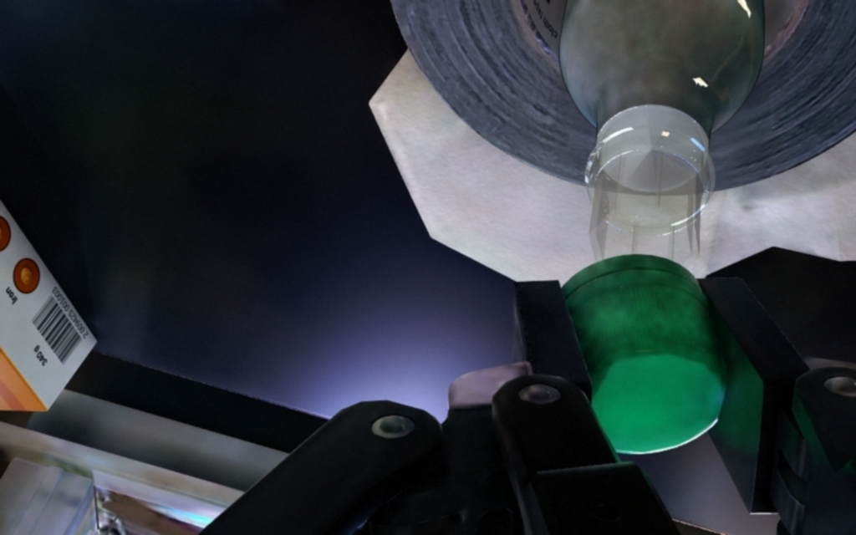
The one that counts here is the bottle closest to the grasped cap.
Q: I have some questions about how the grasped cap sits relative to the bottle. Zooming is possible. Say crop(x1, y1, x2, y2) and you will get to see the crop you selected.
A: crop(390, 85, 840, 535)
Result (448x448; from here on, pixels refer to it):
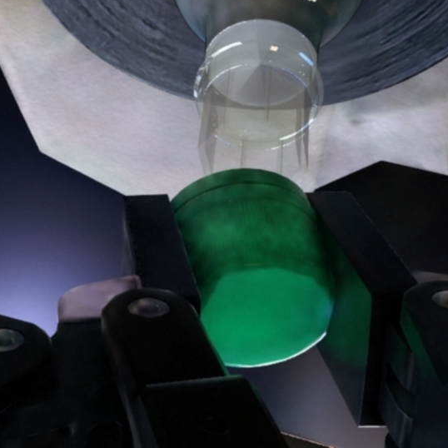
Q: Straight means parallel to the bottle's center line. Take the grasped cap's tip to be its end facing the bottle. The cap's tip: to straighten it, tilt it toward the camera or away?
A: Toward, by 2.4°.
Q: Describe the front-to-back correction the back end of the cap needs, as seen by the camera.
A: Leaning away from the camera
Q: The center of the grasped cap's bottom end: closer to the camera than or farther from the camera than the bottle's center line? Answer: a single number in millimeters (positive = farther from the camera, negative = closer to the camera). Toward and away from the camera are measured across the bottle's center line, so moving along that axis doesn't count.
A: -8.2
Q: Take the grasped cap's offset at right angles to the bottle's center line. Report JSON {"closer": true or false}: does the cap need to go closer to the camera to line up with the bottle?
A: {"closer": false}
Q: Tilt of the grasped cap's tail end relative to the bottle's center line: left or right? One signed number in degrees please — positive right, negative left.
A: 12.3
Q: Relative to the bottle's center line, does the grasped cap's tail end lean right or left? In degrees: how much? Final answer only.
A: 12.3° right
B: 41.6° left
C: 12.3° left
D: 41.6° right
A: A
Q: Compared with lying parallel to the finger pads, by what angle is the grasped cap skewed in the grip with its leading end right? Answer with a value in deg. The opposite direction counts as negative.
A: 0.4
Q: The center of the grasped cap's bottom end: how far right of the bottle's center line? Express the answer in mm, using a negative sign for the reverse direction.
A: -2.0
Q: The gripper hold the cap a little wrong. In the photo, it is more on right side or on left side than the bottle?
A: Left side
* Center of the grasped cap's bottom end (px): (235, 224)
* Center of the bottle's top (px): (252, 160)
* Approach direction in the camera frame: [0.20, -0.70, 0.69]
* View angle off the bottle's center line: 43.1°
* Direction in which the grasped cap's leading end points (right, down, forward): [-0.01, -0.67, 0.74]
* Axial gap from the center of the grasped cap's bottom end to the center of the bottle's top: 24.6 mm
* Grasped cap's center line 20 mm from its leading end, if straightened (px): (226, 318)
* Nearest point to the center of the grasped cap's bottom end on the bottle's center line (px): (244, 257)
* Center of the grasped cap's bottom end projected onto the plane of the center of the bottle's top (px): (244, 127)
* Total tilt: 12.5°
